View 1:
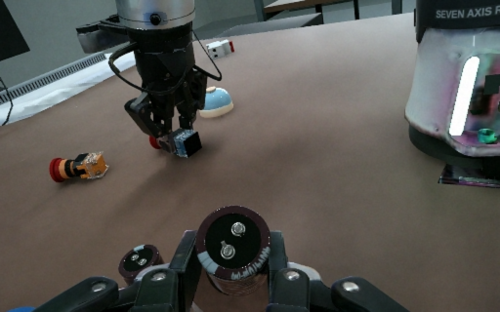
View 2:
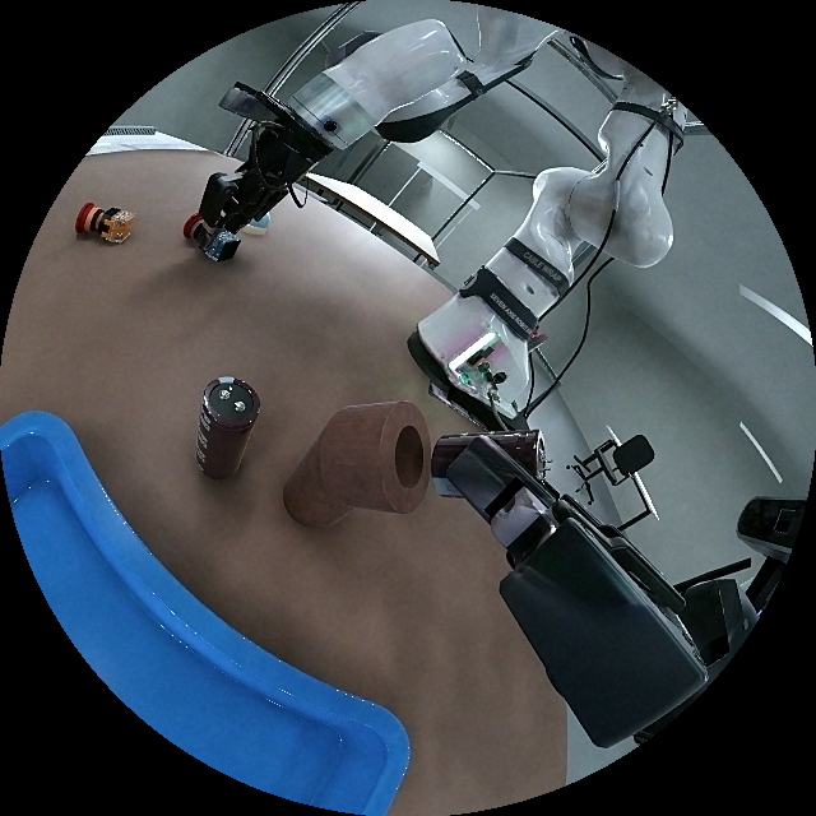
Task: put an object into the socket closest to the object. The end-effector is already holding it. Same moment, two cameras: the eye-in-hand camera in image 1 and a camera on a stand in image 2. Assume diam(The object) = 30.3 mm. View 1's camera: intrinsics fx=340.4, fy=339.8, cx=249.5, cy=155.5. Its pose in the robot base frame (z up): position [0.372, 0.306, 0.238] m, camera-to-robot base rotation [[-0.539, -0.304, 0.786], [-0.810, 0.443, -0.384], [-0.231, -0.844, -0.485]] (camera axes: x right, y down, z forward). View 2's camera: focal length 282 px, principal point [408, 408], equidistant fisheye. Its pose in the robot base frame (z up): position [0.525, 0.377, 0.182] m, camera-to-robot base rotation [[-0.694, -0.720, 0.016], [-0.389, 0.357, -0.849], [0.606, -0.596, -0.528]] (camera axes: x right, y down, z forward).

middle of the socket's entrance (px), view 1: [234, 265]
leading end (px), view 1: [239, 265]
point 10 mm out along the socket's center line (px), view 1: [235, 261]
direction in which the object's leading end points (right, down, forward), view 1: [0.03, 0.50, 0.86]
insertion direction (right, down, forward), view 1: [-0.12, 0.52, 0.85]
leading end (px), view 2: [445, 466]
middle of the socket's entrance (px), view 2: [410, 457]
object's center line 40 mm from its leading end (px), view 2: [529, 465]
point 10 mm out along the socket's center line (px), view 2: [429, 457]
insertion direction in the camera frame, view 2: [-0.89, 0.08, 0.44]
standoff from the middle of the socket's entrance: 18.3 mm
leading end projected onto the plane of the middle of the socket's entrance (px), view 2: [411, 465]
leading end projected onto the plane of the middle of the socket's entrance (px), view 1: [236, 273]
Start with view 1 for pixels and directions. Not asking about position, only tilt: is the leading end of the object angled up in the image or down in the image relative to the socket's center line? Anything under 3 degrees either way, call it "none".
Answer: none
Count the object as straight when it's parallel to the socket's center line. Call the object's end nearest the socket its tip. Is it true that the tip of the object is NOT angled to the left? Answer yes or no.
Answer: yes
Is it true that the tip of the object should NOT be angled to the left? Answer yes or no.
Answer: no
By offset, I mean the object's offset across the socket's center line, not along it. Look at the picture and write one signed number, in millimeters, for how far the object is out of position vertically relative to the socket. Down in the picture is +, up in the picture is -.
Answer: +4.2 mm
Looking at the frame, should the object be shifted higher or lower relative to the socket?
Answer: Higher
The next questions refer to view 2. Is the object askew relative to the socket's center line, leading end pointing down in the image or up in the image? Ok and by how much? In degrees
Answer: up, 1 degree
